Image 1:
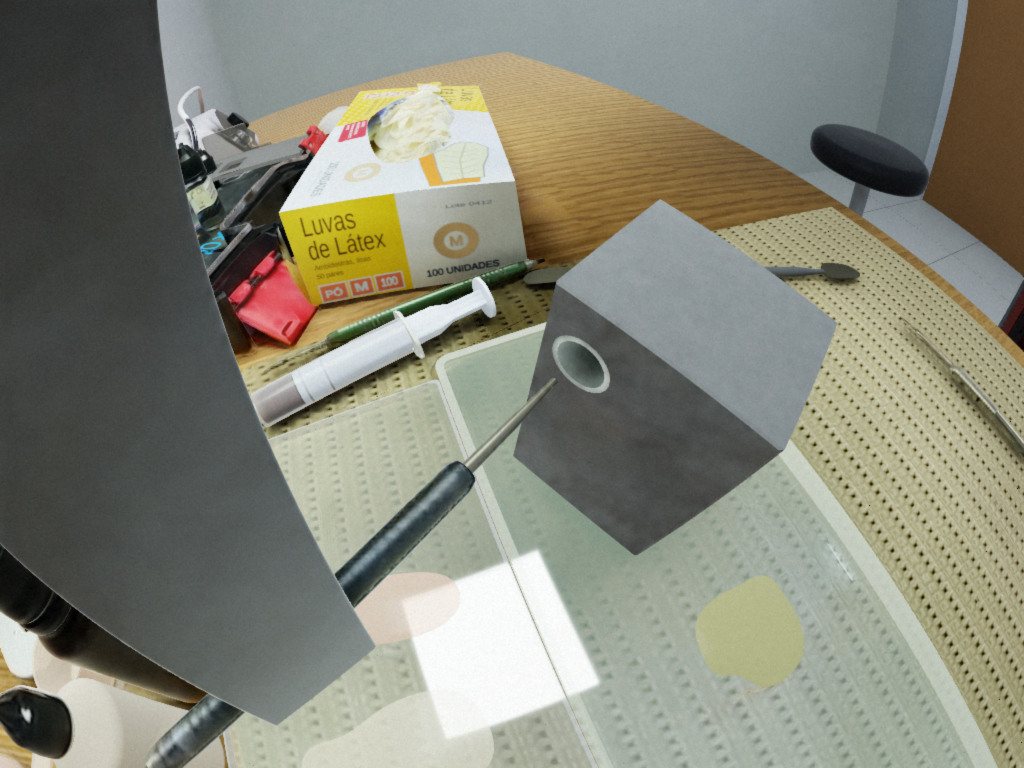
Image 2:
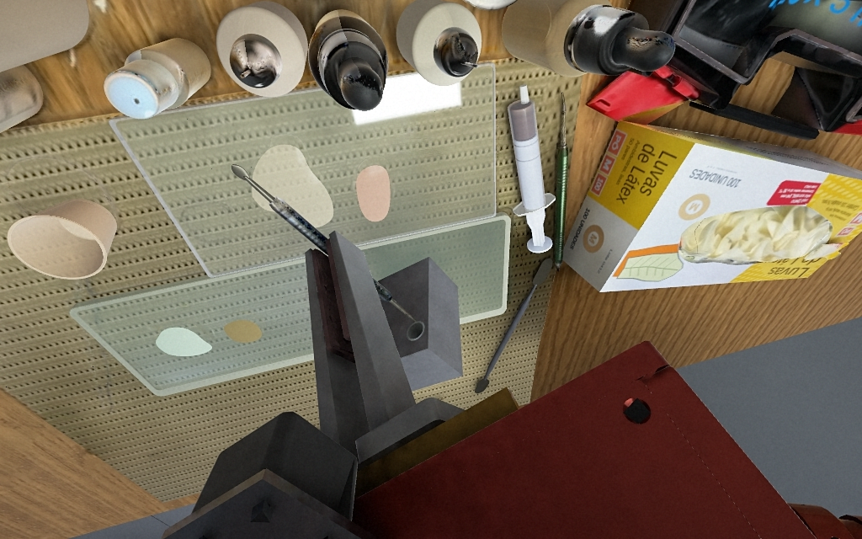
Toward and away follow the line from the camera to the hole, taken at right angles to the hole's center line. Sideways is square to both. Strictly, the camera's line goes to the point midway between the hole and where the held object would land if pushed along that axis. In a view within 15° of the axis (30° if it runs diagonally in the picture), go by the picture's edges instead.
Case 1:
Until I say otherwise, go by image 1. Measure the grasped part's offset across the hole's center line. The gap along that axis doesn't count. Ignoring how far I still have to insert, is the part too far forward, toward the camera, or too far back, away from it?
It's too far back.
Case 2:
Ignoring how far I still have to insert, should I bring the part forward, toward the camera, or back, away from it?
I should bring it forward.
